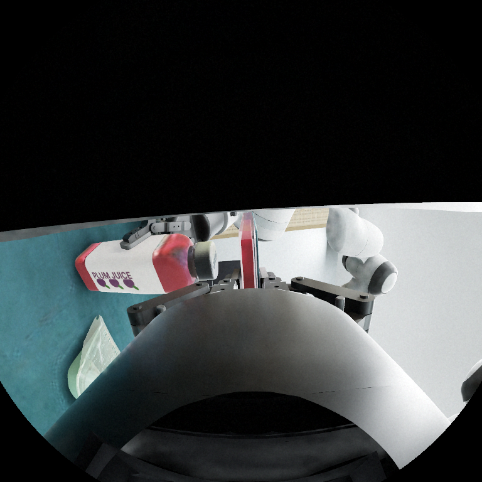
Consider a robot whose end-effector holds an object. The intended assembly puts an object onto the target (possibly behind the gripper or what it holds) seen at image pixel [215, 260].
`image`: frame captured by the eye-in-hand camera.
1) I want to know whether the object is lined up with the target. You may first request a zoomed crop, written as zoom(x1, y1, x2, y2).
zoom(130, 200, 310, 380)
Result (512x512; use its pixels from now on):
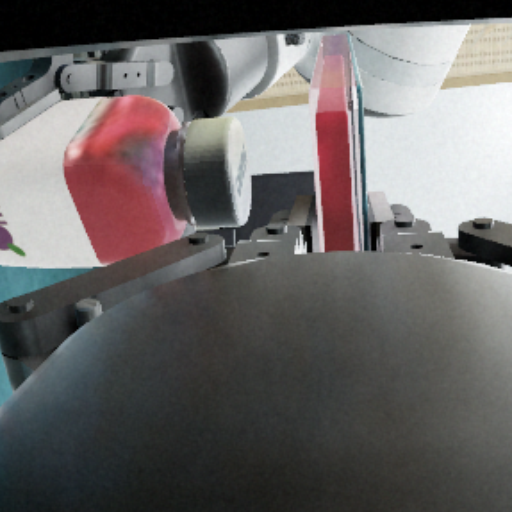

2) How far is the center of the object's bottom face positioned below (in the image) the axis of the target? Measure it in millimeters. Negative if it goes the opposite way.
0

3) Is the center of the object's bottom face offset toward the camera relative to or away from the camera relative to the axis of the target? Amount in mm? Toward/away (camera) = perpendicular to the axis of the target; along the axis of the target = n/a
Can't tell exactly from this view: somewhere between 11 mm toward and 5 mm away. A closer look or another angle would help.

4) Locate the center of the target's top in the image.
[242, 171]

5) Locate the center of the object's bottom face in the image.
[324, 166]

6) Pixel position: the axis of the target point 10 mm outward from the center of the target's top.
[267, 169]

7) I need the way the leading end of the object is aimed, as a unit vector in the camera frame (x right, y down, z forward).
[-1.00, 0.06, 0.05]

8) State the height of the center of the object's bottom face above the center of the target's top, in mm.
32 mm

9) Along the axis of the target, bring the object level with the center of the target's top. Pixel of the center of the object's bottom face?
[242, 171]
